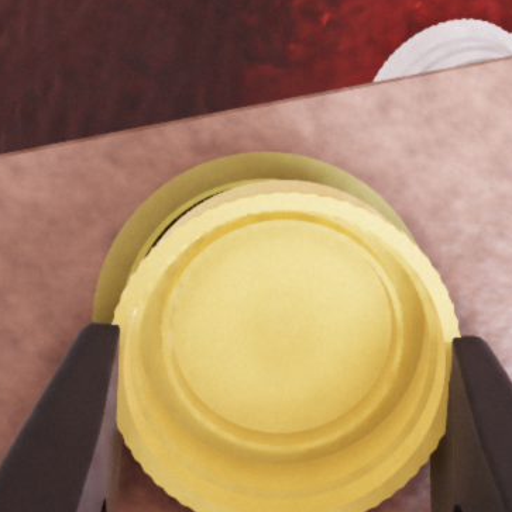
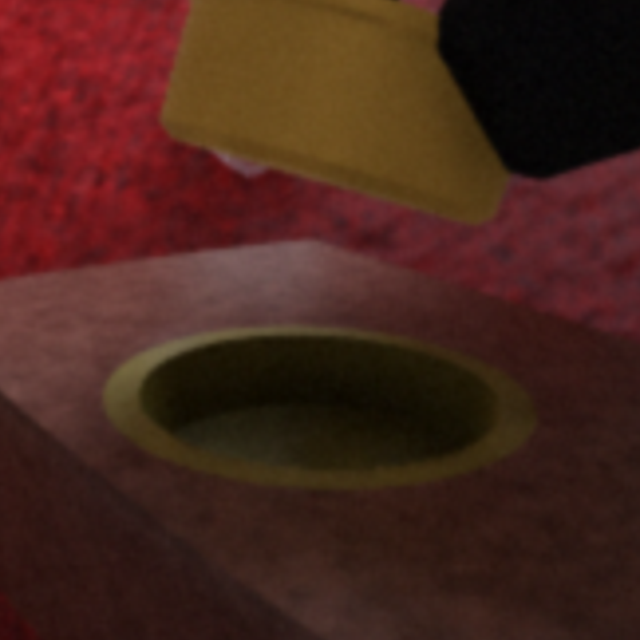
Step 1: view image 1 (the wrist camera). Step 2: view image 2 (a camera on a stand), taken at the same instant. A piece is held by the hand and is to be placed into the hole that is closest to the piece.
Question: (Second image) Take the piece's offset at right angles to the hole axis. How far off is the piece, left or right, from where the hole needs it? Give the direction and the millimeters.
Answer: 1 mm left
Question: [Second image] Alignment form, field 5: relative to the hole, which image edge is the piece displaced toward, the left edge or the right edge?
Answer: Left edge
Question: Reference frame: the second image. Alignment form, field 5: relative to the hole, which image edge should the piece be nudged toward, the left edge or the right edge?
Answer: Right edge
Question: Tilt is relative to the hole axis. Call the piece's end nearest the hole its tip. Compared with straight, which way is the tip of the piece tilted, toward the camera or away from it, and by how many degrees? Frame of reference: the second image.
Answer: Toward the camera, 9°
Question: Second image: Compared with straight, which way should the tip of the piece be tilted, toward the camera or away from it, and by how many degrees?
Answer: Away from the camera, 9°
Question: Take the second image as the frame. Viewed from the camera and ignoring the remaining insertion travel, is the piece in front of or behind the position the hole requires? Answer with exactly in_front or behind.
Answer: behind
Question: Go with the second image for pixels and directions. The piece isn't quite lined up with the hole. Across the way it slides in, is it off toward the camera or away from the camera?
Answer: away
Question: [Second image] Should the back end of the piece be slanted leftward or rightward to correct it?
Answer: It should be slanted leftward.
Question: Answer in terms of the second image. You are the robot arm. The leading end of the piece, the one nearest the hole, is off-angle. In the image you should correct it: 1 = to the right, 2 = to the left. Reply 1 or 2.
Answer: 1
